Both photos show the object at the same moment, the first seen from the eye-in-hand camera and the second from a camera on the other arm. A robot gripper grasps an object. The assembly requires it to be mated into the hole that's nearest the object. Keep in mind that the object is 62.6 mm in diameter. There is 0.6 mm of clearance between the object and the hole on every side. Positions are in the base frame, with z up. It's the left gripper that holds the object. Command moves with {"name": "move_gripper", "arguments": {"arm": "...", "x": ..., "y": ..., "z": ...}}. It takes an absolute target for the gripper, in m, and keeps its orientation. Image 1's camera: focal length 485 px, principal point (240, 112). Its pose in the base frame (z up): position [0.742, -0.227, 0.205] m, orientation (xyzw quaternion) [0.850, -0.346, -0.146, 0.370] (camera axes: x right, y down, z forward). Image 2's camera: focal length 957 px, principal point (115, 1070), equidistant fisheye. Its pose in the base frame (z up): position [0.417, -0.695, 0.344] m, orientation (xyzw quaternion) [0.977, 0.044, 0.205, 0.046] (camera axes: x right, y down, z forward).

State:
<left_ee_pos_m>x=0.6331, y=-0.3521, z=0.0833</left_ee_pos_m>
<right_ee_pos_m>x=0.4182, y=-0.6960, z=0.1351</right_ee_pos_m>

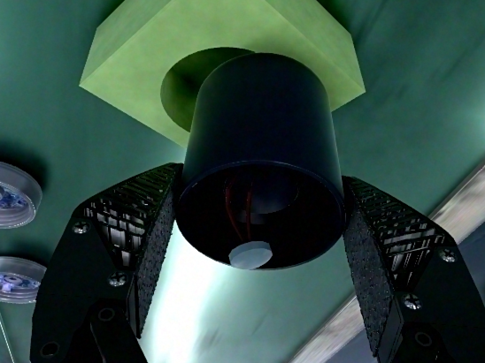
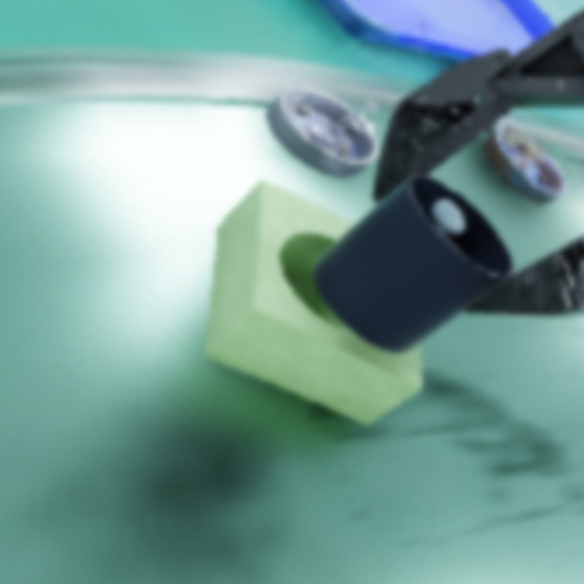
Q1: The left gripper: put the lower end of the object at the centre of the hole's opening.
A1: {"name": "move_gripper", "arguments": {"arm": "left", "x": 0.6213, "y": -0.3398, "z": 0.0783}}
